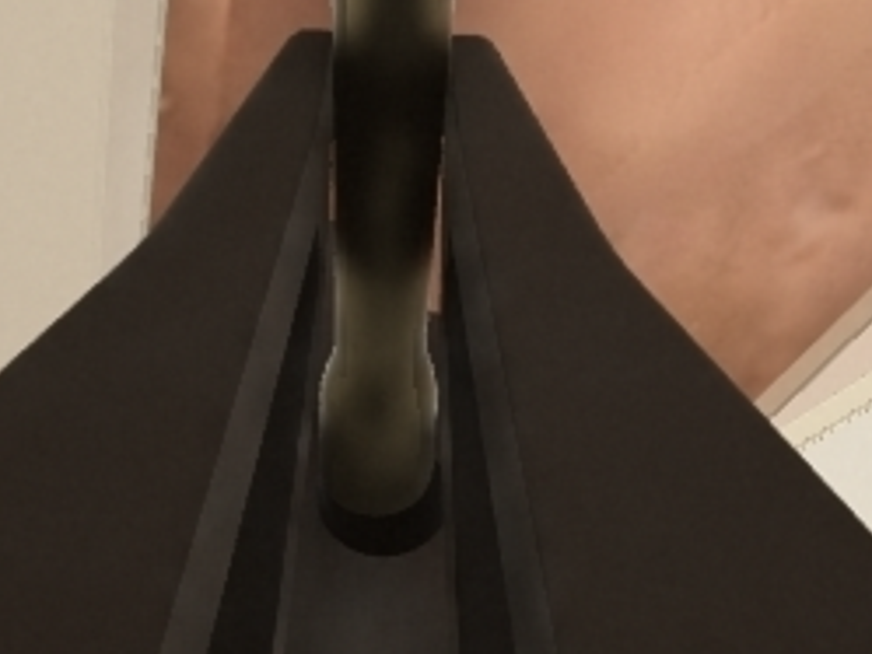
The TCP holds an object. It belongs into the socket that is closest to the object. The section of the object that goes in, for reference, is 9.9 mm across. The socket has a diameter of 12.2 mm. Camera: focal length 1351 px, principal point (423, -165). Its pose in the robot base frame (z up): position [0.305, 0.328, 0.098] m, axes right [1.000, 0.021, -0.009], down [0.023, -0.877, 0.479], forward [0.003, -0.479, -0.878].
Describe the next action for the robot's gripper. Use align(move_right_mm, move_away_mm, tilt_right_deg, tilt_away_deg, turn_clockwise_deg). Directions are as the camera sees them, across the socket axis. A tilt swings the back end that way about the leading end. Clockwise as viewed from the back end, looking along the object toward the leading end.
align(0.7, 1.7, 2, -7, 0)
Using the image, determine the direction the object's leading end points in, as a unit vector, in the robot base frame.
[-0.02, -0.99, 0.12]
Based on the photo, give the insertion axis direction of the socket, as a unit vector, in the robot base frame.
[-0.05, -1.00, 0.00]
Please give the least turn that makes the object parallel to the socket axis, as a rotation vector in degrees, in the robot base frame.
[7, 0, -2]
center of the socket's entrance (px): (382, 493)
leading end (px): (376, 473)
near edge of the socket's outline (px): (377, 556)
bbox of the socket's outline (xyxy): [315, 434, 450, 557]
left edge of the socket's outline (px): (315, 487)
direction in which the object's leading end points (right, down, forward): [-0.04, 0.93, 0.37]
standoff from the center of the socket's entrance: 5.0 mm
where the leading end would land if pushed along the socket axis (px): (373, 509)
